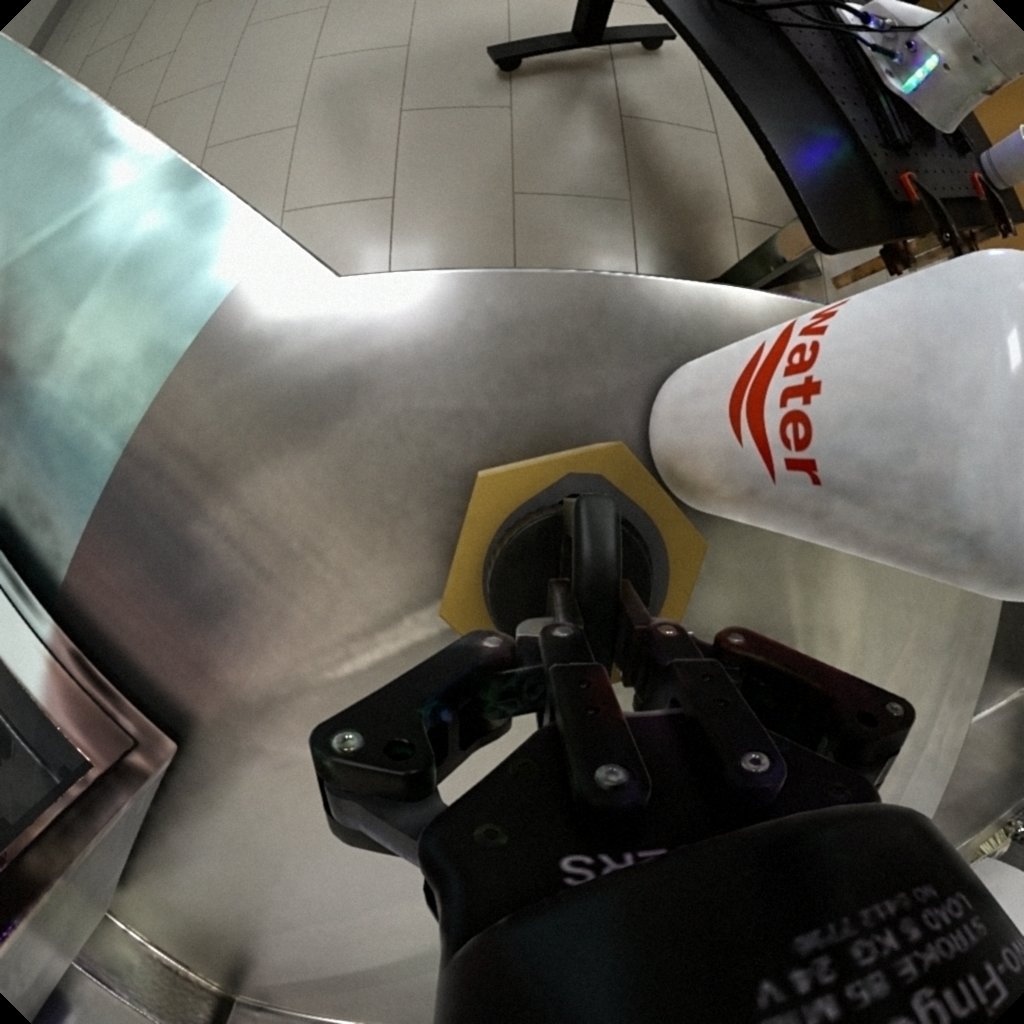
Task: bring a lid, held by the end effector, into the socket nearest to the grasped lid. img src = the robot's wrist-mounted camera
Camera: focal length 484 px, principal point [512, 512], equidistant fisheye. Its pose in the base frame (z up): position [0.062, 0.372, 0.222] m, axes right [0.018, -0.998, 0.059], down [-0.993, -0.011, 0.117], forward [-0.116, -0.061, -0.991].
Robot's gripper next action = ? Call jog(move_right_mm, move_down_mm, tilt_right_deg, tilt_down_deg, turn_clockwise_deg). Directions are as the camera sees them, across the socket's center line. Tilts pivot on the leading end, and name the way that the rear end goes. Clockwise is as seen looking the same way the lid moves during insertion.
jog(6.8, 1.0, 1, -1, 0)
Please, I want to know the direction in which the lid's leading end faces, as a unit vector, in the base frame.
[0.01, -0.01, -1.00]
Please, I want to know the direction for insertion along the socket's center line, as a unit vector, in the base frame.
[0.00, 0.00, -1.00]
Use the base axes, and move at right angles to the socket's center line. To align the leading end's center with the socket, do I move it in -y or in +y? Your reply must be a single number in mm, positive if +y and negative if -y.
-6.8
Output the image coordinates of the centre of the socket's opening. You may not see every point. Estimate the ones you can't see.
[579, 580]
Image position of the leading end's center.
[564, 579]
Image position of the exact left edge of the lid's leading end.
[486, 580]
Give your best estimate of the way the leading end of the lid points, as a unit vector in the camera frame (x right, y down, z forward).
[-0.05, -0.13, 0.99]
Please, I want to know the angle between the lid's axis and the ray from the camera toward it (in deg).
18°
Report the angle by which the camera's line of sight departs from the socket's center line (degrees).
19°
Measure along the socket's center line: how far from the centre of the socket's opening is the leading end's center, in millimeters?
0.9 mm
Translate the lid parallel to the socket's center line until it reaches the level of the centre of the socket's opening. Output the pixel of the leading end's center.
[564, 579]
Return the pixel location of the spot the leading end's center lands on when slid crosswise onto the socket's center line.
[579, 581]
